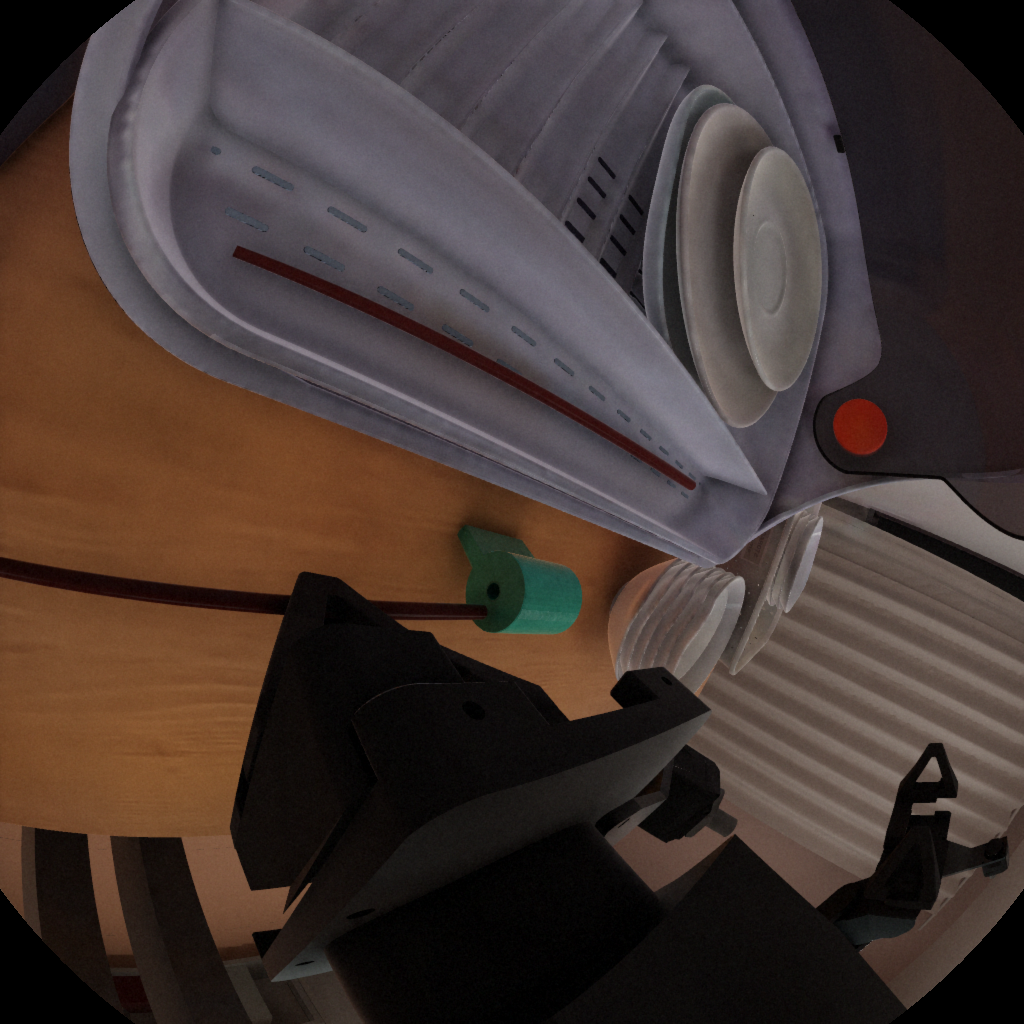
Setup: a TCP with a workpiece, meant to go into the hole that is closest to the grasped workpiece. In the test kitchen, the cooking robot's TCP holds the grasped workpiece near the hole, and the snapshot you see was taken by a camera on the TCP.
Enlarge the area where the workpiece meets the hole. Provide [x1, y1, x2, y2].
[410, 550, 510, 650]
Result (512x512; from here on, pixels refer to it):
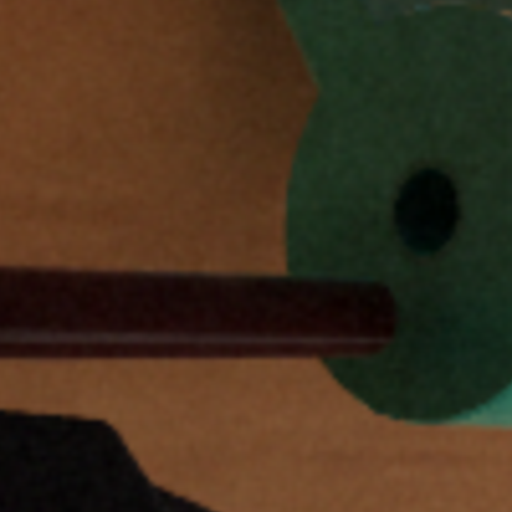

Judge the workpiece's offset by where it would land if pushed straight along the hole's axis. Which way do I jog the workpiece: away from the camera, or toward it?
toward

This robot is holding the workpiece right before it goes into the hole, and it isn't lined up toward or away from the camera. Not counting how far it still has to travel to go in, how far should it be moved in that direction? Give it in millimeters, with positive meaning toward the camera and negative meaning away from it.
+1.2 mm
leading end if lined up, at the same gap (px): (390, 206)
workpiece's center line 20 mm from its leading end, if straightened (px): (179, 298)
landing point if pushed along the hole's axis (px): (404, 319)
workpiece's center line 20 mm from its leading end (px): (191, 315)
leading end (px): (367, 316)
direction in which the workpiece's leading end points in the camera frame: [0.61, 0.17, 0.77]

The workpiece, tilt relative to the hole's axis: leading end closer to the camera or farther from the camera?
farther

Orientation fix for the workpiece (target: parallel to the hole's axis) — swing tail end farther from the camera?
yes

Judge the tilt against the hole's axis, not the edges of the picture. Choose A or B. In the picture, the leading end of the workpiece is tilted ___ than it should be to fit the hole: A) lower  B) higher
B

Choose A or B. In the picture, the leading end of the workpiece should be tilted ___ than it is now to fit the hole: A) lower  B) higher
A
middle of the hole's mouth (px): (426, 211)
